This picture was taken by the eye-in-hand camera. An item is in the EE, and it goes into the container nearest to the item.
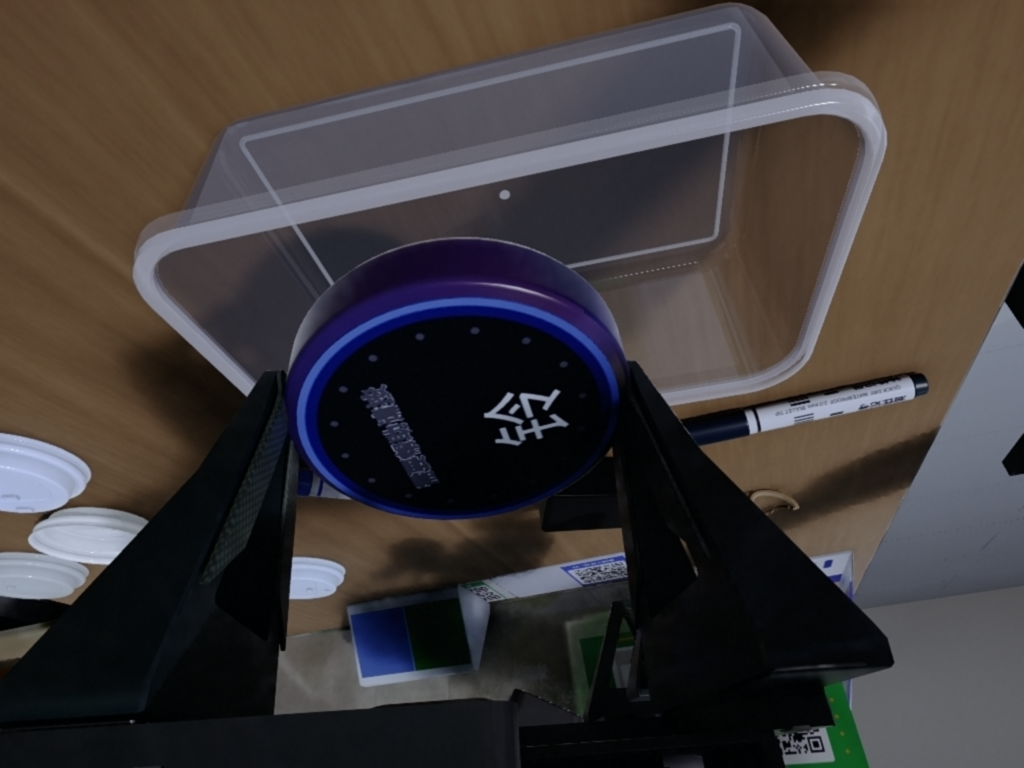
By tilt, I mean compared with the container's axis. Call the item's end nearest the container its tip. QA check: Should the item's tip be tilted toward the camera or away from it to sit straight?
The tip should be tilted 15° toward the camera.
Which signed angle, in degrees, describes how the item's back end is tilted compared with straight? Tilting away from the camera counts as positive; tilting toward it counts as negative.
-15°
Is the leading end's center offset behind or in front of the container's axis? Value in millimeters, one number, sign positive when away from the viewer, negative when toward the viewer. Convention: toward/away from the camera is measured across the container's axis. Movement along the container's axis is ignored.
-23
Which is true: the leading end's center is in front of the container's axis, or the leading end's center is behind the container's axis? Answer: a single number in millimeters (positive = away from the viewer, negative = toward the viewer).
-23
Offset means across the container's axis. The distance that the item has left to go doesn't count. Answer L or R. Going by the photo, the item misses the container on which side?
L
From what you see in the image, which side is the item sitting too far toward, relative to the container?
The left
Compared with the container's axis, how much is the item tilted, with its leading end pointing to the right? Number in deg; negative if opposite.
-1
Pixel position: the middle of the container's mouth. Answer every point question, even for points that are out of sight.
(518,334)
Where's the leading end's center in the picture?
(459,368)
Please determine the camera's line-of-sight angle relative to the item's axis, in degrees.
40°
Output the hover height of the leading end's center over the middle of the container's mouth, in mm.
28 mm
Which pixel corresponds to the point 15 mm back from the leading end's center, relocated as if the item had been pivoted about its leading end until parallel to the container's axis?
(460,418)
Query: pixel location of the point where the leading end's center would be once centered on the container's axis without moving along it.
(526,409)
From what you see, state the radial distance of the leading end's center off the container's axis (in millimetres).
29 mm
